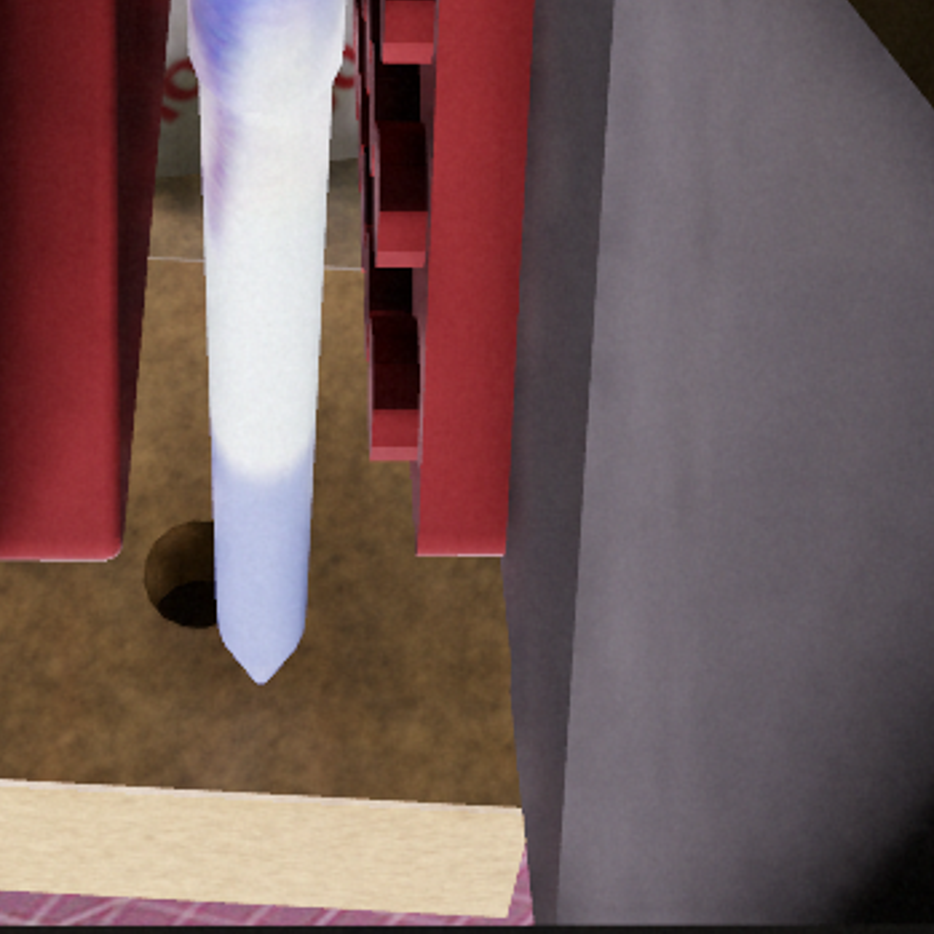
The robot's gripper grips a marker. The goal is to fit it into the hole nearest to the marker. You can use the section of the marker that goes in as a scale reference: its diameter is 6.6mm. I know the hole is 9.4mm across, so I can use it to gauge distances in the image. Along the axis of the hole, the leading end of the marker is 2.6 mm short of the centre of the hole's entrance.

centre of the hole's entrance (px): [198, 573]
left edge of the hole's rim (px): [142, 575]
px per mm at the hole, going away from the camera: 11.4
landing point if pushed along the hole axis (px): [261, 684]
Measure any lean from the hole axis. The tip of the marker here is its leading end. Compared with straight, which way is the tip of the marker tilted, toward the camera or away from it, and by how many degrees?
Away from the camera, 3°
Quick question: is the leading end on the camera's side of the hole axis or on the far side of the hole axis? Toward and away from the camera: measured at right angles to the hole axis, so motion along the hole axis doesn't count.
camera's side
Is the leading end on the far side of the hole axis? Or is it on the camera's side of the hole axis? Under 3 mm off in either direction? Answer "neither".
camera's side
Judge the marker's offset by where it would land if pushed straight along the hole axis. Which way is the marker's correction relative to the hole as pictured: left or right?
Left
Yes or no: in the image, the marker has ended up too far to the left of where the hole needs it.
No
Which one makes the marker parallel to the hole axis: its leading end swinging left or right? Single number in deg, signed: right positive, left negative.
0
